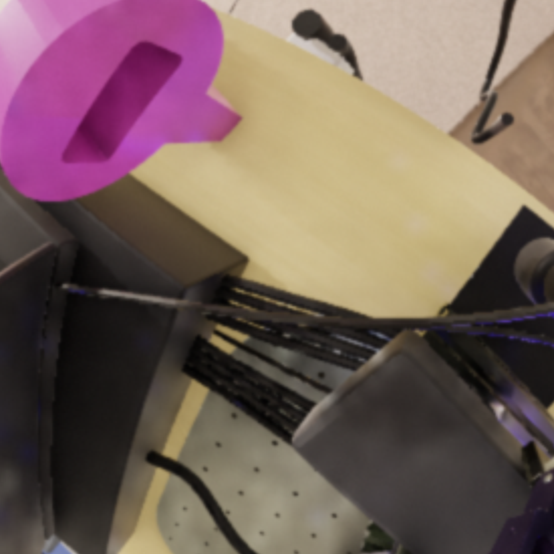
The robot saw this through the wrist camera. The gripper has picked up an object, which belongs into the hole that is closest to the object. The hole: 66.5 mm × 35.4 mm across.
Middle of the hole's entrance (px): [119, 107]
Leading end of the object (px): [347, 383]
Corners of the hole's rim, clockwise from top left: [139, 37], [186, 58], [108, 162], [57, 163]
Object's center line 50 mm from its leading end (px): [430, 465]
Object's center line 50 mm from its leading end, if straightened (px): [425, 462]
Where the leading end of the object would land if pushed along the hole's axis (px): [115, 110]
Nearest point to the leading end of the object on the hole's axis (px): [351, 379]
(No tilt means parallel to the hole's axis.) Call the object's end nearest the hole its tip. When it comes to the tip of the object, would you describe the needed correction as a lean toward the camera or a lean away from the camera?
Toward
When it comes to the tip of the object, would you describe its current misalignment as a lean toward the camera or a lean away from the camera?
Away
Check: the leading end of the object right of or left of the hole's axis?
Left
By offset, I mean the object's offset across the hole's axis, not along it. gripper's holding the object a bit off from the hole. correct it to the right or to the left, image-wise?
to the right
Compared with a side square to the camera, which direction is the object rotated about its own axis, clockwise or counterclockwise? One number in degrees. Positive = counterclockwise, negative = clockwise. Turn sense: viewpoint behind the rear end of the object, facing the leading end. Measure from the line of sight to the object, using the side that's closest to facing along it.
27
